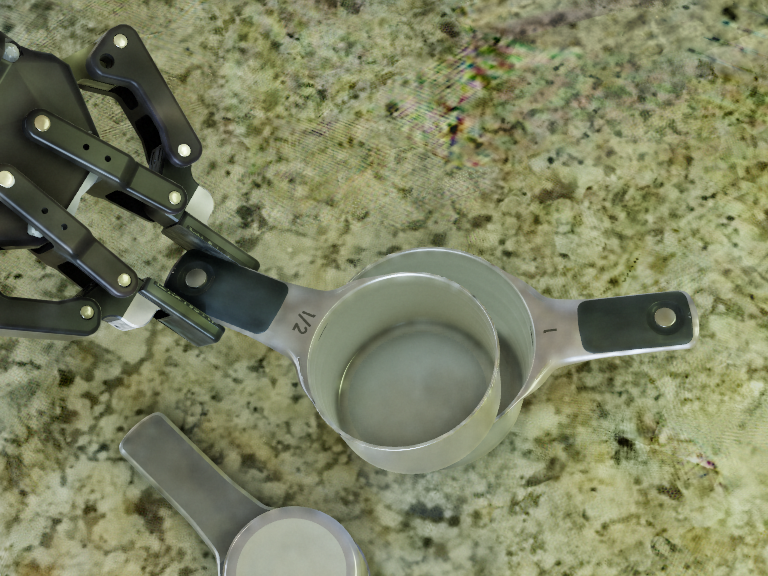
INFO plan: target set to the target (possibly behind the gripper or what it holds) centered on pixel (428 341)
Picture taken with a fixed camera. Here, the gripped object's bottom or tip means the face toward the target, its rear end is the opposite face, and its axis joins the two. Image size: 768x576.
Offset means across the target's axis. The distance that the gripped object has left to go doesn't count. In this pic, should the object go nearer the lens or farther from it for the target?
Farther
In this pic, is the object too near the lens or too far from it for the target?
Too near
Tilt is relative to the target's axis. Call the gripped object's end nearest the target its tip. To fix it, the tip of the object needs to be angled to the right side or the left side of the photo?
It needs to be angled to the left side.
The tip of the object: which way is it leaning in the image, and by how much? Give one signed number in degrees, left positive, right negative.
-7°
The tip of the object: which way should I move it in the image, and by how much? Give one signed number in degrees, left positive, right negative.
7°
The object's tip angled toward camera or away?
toward
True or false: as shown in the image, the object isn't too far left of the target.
False
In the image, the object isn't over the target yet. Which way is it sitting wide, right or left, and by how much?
Left, 7.0 mm
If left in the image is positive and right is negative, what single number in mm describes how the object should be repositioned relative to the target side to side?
-7.0 mm
